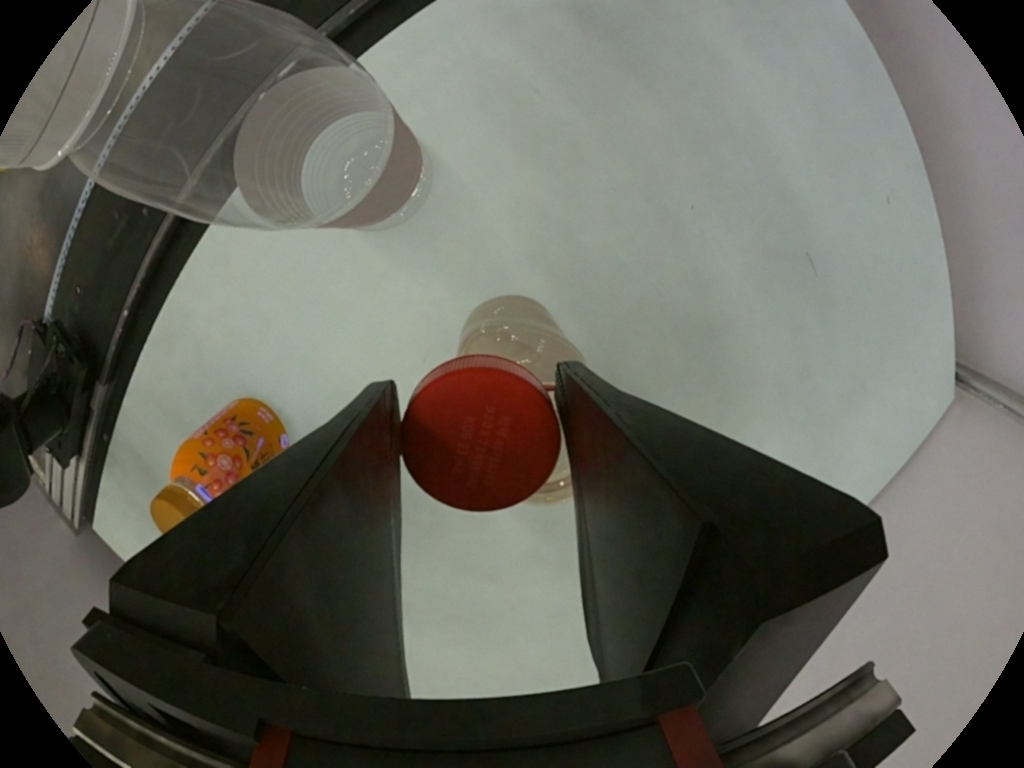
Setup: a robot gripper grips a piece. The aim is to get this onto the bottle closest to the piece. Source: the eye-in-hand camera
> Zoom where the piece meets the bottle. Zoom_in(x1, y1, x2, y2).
zoom_in(230, 230, 660, 660)
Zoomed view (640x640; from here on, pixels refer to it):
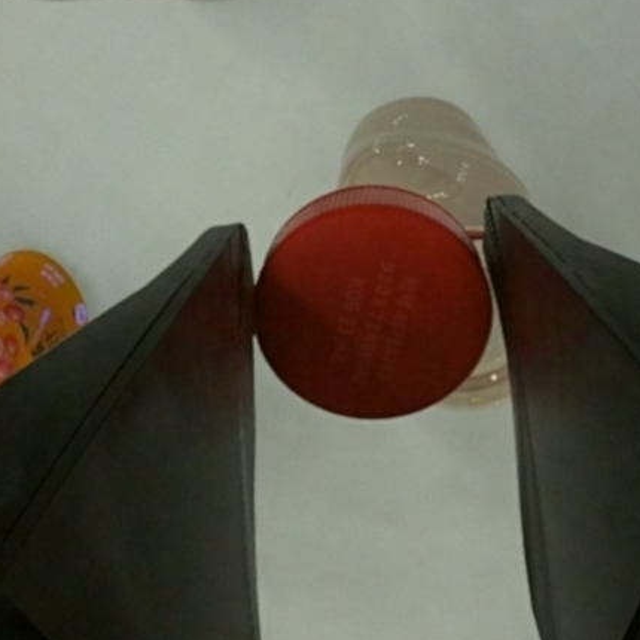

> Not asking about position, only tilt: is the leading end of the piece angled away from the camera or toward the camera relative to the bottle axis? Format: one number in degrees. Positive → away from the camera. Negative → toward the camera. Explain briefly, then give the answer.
Leading end at [372, 294]
10 mm back along its center line: [372, 320]
If it were straight, that would be at [372, 323]
The difference has a component of 3.3 px toward the camera
At about 5.29 px/mm, that's 3.3 / 5.29 = 0.6 mm
Its rear end leans asin(0.6 / 10) = 3° that way, so its leading end points away from the camera
Final answer: +3

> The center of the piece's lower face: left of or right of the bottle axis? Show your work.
Leading end at [372, 294], bottle at [475, 348]
Gap along the axis ≈ 6.2 mm
Pushed straight on, it lands at [372, 278]
Its miss has a component of 91.1 px left
Scale that way ≈ 5.16 px/mm
Offset = 91.1 / 5.16 = 17.7 mm
Final answer: Left

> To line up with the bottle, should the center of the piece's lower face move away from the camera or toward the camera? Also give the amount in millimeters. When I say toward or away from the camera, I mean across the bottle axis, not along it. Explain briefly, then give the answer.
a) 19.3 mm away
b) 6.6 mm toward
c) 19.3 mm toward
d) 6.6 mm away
Leading end at [372, 294], bottle at [475, 348]
Gap along the axis ≈ 6.2 mm
Pushed straight on, it lands at [372, 278]
Its miss has a component of 84.8 px toward the camera
Scale that way ≈ 4.4 px/mm
Offset = 84.8 / 4.4 = 19.3 mm
Final answer: a
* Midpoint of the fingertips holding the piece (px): [372, 300]
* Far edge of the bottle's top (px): [482, 412]
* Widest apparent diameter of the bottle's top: 169 px
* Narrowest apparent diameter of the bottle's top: 136 px
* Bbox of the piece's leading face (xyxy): [261, 184, 484, 387]
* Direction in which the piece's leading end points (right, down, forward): [-0.07, -0.32, 0.95]
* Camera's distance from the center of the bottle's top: 11.9 cm
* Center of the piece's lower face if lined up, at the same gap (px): [480, 366]
